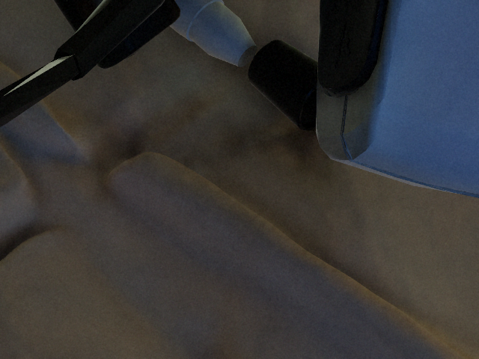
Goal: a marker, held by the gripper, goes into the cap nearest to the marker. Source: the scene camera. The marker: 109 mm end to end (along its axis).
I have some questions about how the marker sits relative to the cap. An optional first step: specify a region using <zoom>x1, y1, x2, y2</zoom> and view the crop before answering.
<zoom>150, 0, 290, 140</zoom>
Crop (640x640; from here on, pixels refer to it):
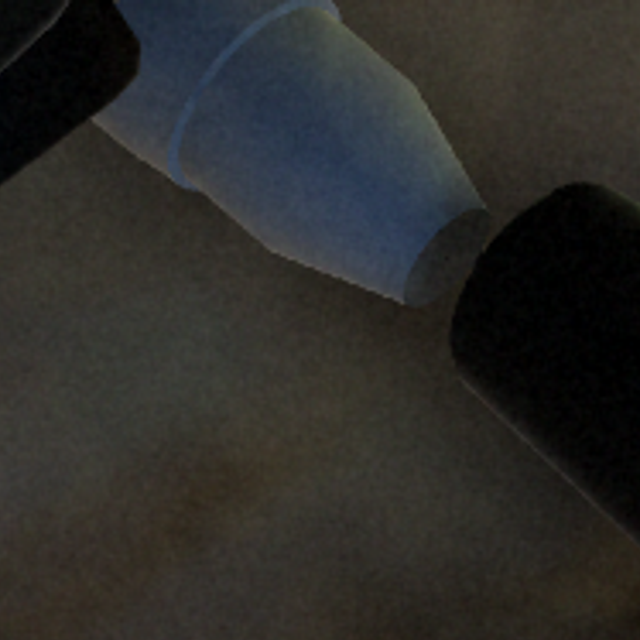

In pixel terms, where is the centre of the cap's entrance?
(535, 284)

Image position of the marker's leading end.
(447, 257)

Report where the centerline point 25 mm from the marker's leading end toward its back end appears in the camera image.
(183, 32)

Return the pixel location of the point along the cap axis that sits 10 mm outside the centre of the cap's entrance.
(430, 205)

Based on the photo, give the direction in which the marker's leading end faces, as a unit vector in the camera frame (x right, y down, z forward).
[0.70, 0.63, -0.34]

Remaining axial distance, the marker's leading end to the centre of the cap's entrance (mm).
6.0 mm

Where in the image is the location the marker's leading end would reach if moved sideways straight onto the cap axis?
(472, 236)

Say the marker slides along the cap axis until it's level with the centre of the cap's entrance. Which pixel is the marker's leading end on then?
(510, 305)

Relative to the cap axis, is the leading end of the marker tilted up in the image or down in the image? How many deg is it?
Down, 3°

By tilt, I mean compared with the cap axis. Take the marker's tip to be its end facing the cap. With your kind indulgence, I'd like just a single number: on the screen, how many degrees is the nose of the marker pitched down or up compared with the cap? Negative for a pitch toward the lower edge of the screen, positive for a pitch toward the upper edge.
-3°

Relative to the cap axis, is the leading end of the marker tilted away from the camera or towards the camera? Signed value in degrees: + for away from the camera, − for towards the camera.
8

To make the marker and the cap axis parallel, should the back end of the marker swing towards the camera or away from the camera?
Away

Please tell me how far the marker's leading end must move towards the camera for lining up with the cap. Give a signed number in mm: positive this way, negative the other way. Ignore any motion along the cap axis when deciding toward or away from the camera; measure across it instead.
-1.0
